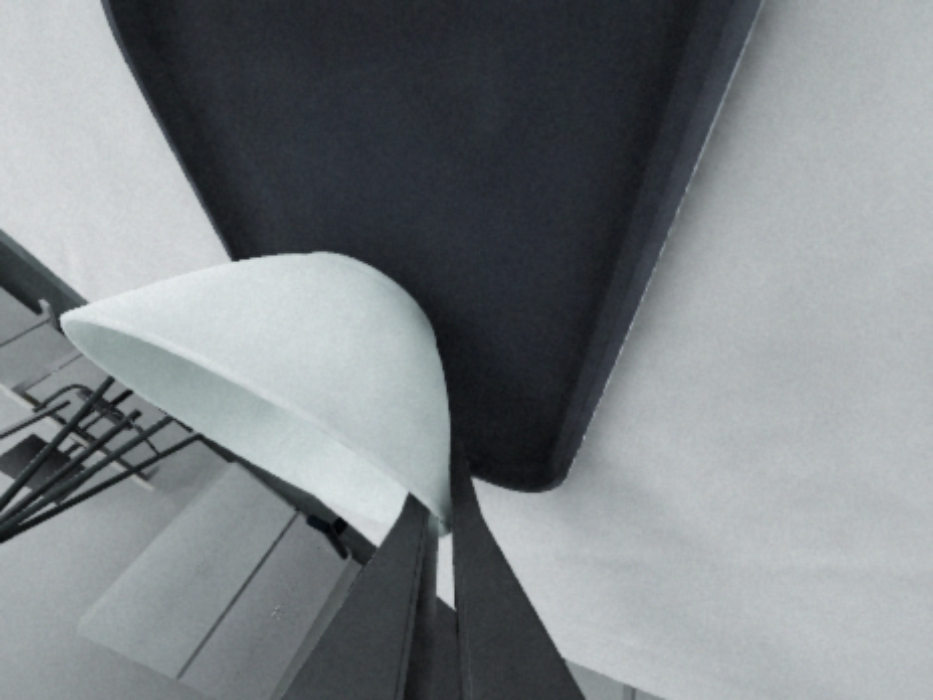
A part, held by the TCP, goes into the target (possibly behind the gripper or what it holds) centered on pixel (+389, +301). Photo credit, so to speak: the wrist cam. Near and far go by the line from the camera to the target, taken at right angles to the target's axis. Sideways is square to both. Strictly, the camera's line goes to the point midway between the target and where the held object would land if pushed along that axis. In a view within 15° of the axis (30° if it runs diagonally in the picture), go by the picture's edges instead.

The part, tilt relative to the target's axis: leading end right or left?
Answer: left

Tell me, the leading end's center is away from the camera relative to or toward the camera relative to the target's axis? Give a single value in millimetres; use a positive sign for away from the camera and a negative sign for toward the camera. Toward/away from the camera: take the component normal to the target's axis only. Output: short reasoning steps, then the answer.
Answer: Leading end at (361, 322), target at (389, 301)
Gap along the axis ≈ 6.9 mm
Pushed straight in, it lands at (371, 312)
Its miss has a component of 20.1 px away from the camera
Scale that way ≈ 1.75 px/mm
Offset = 20.1 / 1.75 = 11.5 mm
=> 11.5

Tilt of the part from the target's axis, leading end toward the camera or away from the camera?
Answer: toward
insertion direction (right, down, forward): [0.45, -0.68, 0.58]
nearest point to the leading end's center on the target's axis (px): (379, 311)
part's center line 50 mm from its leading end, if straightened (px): (270, 419)
